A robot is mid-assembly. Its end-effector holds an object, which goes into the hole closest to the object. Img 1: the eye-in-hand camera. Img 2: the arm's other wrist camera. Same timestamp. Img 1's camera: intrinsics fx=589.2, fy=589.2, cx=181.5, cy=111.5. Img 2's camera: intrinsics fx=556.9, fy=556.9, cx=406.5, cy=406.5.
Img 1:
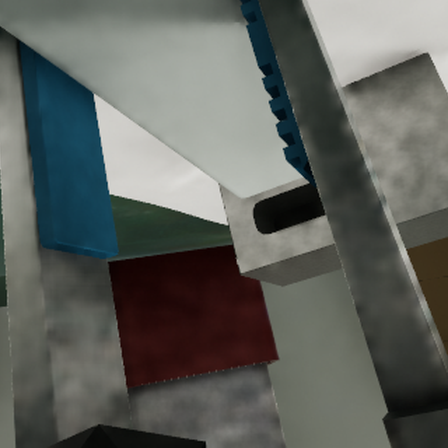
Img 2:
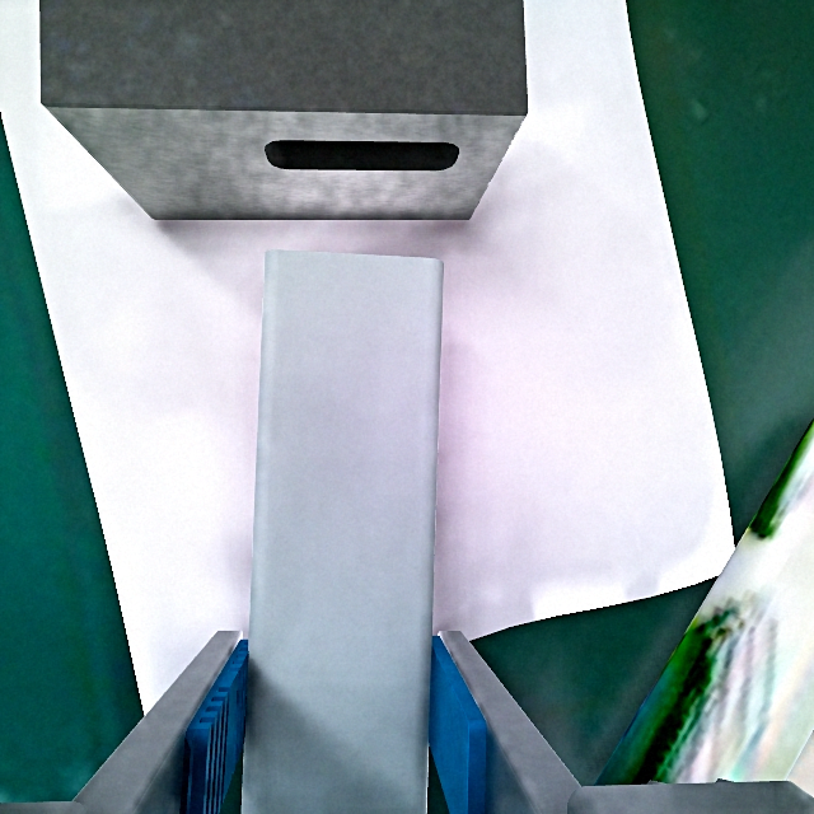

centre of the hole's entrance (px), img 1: (306, 202)
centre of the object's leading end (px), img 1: (286, 165)
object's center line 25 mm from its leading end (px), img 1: (263, 140)
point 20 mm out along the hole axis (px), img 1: (287, 189)
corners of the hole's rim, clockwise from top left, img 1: (250, 204), (356, 165), (369, 200), (258, 237)
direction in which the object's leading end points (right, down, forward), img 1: [0.43, 0.37, 0.82]
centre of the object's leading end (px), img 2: (355, 261)
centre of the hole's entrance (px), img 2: (363, 156)
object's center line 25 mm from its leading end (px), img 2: (351, 368)
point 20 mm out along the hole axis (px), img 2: (366, 246)
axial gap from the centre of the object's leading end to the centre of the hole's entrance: 21 mm
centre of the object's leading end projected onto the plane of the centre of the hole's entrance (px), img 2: (352, 173)
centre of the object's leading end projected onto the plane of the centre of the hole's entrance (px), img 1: (306, 179)
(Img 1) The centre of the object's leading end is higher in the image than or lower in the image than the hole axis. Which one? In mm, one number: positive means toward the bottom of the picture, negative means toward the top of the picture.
-8
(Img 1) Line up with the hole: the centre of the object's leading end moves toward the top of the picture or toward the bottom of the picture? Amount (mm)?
down, 8 mm
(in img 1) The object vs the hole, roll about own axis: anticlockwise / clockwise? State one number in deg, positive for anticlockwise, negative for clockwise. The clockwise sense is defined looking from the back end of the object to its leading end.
1
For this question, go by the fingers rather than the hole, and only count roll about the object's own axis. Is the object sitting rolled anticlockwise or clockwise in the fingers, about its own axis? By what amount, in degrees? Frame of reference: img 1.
anticlockwise, 2°
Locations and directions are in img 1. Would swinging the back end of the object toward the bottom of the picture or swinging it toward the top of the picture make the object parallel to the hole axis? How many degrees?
down, 2°
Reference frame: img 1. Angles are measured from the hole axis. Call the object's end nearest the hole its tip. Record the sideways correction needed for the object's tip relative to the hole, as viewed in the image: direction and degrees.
Right, 4°
